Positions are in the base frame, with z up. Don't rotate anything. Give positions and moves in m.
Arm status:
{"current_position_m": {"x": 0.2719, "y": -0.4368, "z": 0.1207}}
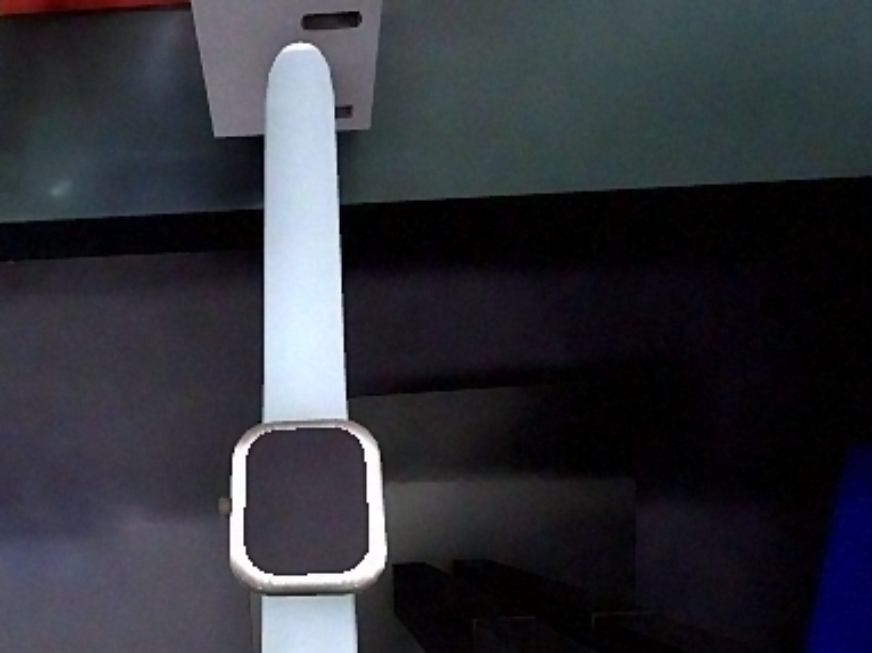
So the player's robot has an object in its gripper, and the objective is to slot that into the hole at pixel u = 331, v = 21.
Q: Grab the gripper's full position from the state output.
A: {"x": 0.2719, "y": -0.4368, "z": 0.1207}

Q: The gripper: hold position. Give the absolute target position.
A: {"x": 0.2719, "y": -0.4368, "z": 0.1207}
